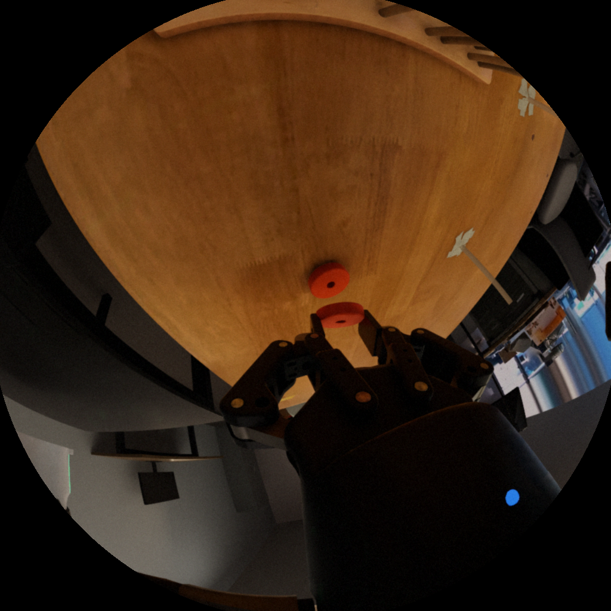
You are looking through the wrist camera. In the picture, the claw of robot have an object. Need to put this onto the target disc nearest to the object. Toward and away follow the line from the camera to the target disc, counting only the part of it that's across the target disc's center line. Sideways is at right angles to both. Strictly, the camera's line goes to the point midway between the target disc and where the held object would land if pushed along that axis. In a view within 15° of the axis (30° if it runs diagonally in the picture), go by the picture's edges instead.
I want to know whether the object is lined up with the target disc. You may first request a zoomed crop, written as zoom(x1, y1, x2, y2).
zoom(270, 250, 390, 370)
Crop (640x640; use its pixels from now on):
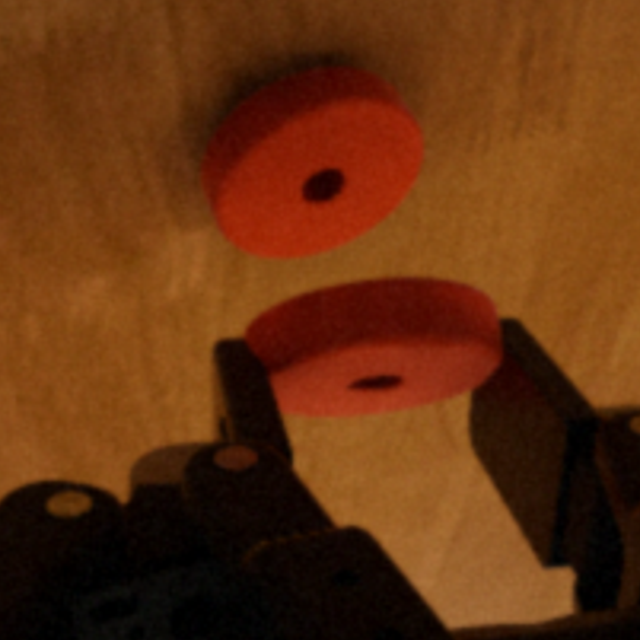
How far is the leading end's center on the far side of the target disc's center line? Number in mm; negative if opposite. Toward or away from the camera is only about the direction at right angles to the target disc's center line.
-6.4
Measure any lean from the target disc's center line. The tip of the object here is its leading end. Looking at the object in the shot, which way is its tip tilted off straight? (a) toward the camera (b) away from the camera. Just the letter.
a
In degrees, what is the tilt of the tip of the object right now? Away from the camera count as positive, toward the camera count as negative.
-11°
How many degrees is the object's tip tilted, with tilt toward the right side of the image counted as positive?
18°
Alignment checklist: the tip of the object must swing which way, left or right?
left
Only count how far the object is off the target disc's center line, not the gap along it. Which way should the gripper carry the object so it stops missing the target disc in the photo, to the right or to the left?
It should carry it to the right.
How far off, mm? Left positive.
3.2 mm
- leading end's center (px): [369, 321]
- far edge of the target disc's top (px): [352, 244]
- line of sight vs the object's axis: 72°
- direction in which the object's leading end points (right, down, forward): [-0.07, -0.93, 0.35]
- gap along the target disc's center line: 30.5 mm
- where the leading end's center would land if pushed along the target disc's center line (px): [295, 174]
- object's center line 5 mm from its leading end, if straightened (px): [382, 348]
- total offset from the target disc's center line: 7.2 mm
